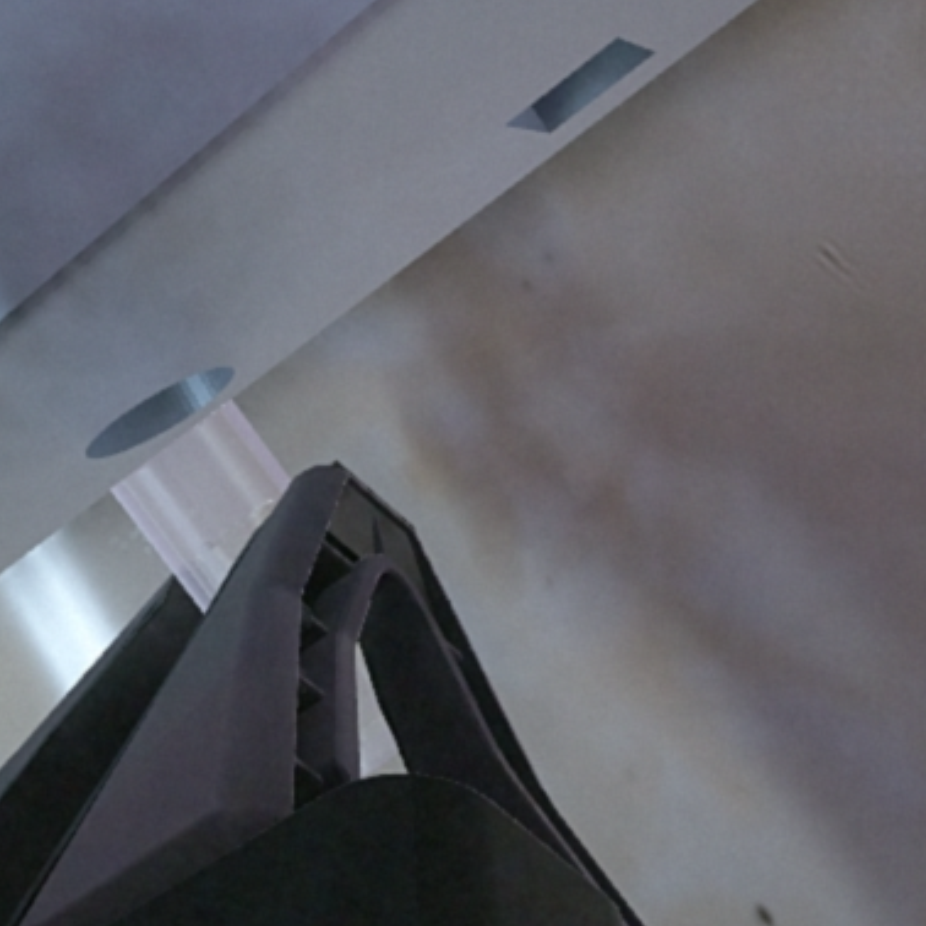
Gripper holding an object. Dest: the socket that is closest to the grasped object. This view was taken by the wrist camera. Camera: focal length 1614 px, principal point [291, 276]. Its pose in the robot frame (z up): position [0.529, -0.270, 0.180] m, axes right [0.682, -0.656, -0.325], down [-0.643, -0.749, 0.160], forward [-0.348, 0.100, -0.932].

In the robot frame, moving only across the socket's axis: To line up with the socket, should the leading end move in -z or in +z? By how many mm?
+z, 3.0 mm
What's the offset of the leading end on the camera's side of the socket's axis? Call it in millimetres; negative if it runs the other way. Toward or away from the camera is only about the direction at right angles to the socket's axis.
-3.9
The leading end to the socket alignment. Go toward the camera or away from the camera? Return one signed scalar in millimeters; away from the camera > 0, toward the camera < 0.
-3.9
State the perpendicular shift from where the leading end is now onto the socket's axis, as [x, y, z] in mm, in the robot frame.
[2.5, 0.4, 3.0]
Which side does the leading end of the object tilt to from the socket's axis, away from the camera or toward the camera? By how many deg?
toward, 11.7°
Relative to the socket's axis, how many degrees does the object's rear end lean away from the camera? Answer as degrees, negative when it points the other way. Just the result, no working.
11.7
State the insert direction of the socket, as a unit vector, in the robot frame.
[0.10, 0.98, -0.20]
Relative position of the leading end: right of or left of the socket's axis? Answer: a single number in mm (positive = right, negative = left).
-0.7
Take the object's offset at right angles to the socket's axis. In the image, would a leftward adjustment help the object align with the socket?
No
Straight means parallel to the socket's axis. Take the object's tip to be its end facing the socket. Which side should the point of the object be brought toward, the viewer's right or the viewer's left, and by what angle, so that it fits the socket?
The viewer's right, 6.3°
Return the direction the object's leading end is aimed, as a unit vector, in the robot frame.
[0.10, 0.99, 0.03]
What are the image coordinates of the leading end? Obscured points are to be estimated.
[171, 443]
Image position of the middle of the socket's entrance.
[160, 413]
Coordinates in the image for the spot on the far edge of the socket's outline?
[169, 428]
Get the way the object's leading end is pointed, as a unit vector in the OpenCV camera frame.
[-0.60, -0.80, 0.03]
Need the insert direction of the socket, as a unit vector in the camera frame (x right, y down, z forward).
[-0.51, -0.82, 0.25]
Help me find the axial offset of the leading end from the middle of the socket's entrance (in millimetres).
2.4 mm
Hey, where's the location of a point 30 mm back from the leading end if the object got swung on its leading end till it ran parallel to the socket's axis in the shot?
[324, 709]
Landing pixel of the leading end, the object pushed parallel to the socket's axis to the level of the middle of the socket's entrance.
[159, 423]
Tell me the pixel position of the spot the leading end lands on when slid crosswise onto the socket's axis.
[172, 433]
